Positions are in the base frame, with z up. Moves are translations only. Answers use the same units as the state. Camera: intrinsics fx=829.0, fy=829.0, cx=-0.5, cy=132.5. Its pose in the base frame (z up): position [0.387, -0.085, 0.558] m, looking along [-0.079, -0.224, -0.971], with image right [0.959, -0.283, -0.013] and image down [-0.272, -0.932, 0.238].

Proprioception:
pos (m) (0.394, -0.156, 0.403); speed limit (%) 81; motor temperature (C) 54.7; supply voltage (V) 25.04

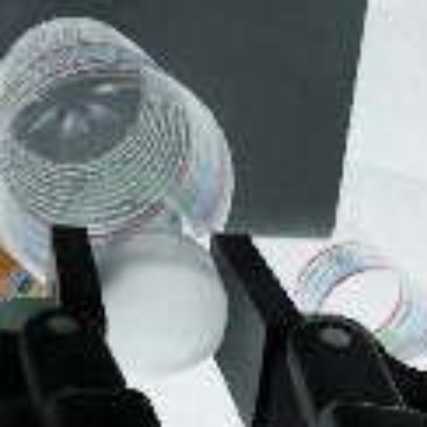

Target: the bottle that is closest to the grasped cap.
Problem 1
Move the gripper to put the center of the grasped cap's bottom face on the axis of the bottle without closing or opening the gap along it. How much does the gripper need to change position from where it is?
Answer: (0.000, 0.004, 0.000)
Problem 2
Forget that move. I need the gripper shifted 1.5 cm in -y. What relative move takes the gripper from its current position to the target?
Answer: (0.000, -0.015, 0.000)
